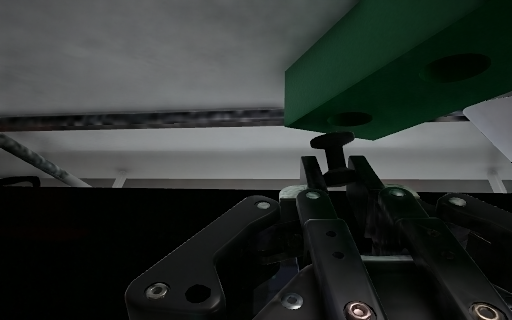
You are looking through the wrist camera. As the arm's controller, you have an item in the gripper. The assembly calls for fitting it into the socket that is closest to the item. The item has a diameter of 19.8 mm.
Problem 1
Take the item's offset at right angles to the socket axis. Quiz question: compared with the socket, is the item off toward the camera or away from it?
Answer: Toward it

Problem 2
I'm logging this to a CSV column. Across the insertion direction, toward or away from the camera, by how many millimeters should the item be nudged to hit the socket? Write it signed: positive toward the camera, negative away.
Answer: -4.8

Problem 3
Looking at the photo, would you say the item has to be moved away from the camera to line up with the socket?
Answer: Yes

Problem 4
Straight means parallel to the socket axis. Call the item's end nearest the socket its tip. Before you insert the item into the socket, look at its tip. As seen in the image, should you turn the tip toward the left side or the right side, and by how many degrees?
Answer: The right side, 9 degrees

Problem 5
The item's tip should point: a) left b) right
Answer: b

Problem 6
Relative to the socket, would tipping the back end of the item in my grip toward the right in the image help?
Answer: No

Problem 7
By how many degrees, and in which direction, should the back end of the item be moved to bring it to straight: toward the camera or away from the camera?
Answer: 5°, toward the camera

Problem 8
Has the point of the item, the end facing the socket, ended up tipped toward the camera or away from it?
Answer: Toward the camera

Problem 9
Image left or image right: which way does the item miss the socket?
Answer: Image left

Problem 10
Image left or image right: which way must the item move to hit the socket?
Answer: Image right

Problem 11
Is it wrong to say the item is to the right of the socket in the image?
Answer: Yes
